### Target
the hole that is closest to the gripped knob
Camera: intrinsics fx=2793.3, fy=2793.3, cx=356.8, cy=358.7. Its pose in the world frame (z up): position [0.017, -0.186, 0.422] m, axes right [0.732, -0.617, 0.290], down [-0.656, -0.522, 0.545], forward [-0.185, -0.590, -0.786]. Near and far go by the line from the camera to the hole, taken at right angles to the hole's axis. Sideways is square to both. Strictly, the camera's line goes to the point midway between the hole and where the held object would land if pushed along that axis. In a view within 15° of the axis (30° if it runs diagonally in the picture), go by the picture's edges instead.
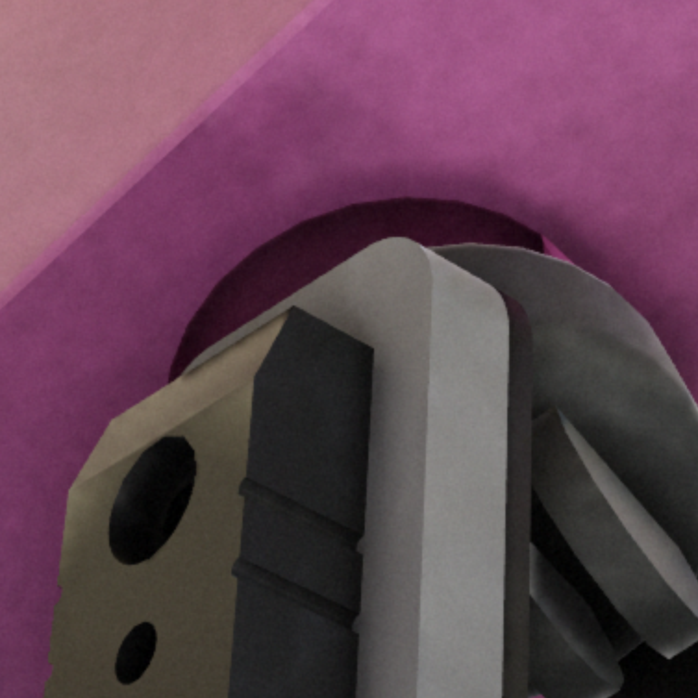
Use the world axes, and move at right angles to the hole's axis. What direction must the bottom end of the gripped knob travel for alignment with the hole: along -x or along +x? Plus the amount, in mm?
-x, 2.9 mm
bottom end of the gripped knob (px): [451, 433]
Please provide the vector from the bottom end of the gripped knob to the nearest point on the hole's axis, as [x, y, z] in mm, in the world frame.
[-2.9, -3.0, 0.0]
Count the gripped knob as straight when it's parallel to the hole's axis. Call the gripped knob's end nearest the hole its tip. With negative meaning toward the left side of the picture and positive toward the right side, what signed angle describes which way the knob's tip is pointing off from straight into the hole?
+3.3°
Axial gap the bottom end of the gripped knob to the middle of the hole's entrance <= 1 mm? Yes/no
no
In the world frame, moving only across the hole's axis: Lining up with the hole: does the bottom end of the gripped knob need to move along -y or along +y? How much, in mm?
-y, 3.0 mm
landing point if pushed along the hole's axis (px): [399, 341]
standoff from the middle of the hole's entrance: 9.8 mm
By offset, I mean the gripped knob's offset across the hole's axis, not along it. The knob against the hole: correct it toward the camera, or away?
away
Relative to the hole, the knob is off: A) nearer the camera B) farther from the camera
A
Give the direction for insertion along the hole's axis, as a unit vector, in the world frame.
[0.00, 0.00, -1.00]
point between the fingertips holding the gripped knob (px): [567, 564]
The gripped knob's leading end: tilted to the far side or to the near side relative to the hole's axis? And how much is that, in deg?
near side, 0.9°
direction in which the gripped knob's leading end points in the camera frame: [-0.25, -0.58, 0.78]
